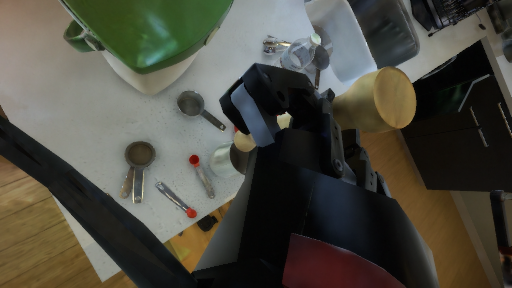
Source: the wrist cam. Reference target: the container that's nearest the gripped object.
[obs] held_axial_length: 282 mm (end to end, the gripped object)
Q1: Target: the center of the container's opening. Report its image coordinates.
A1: (249, 154)
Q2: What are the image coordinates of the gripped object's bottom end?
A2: (244, 140)
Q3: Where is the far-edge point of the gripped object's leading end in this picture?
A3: (255, 136)
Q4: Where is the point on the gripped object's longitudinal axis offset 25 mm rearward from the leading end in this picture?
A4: (249, 138)
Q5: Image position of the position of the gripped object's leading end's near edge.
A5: (234, 143)
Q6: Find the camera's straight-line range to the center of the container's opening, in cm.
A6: 39.7 cm
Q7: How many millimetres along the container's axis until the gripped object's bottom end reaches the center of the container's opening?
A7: Unclear at this size: probably 0 to 28 mm. A closer look would help.
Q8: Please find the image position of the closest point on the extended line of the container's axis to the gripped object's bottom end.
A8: (251, 154)
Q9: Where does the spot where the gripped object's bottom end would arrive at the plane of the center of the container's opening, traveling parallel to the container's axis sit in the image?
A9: (243, 140)
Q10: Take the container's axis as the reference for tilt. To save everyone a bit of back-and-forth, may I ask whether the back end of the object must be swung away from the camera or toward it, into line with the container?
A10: Away
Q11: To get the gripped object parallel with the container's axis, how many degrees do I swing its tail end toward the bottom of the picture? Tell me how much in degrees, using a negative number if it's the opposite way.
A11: -3
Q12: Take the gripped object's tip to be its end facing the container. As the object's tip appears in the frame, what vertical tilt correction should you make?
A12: Tip tilted down
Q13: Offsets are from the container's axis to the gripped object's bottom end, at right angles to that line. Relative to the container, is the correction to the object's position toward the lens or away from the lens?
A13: Away from the lens
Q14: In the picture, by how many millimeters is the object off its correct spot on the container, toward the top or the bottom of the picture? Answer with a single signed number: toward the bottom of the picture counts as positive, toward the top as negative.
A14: -28.0 mm
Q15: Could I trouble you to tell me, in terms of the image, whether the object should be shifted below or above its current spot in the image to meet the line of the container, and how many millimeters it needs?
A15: Below, 28.0 mm
